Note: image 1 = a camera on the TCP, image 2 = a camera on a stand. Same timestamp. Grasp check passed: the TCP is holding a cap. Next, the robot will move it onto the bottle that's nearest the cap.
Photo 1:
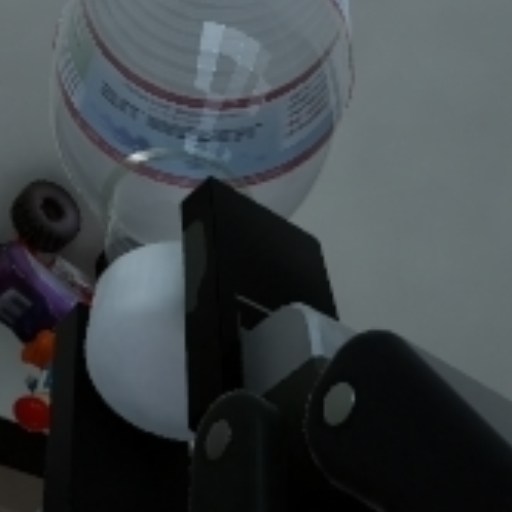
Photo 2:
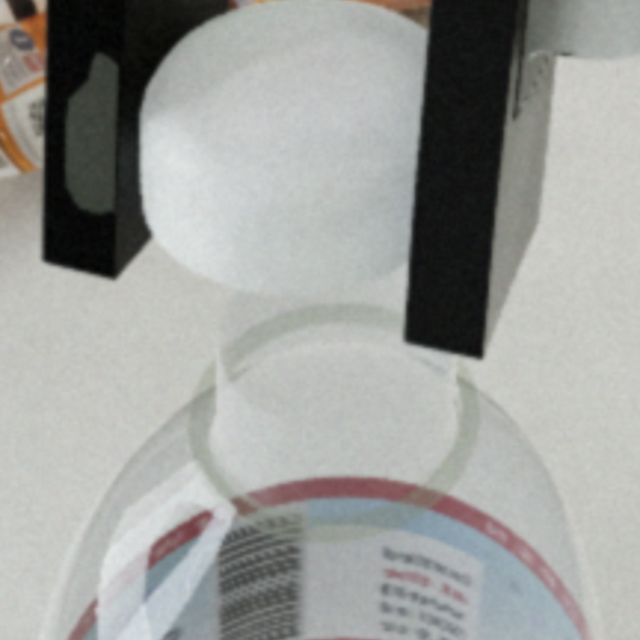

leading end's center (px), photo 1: [186, 314]
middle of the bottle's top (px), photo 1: [171, 255]
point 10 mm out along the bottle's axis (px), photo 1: [165, 300]
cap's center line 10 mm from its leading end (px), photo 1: [180, 365]
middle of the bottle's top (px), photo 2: [340, 329]
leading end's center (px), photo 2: [306, 182]
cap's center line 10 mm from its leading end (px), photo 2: [306, 92]
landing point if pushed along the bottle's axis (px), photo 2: [302, 309]
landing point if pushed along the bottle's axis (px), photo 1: [193, 245]
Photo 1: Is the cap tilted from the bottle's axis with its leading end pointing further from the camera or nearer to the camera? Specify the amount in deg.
1 degree further
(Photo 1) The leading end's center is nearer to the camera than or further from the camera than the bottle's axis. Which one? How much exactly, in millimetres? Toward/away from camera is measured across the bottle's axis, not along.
2.9 mm nearer
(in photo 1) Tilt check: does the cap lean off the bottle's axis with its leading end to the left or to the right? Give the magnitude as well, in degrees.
1 degree right
